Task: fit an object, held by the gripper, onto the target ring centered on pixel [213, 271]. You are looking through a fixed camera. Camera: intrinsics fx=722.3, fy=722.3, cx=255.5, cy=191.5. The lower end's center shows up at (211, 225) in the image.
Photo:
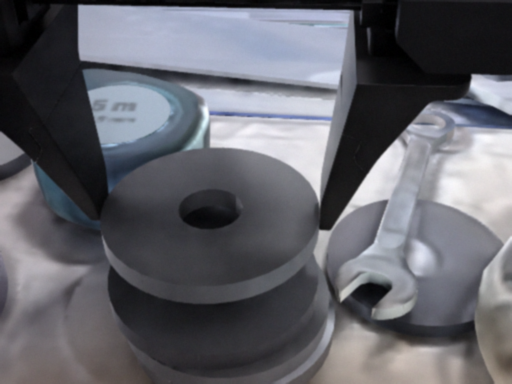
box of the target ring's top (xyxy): [108, 204, 318, 355]
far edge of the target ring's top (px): (209, 204)
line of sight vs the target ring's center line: 45.2°
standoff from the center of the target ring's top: 16 mm
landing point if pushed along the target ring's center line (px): (213, 259)
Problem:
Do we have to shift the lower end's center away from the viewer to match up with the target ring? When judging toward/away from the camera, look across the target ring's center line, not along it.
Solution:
no
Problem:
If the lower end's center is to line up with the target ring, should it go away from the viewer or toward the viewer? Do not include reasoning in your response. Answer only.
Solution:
toward
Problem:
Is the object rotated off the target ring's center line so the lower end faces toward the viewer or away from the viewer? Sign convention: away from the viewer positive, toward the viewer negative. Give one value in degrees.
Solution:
-1.3
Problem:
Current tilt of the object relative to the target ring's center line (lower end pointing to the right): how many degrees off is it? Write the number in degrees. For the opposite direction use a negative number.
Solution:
+0.7
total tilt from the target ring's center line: 1.4°
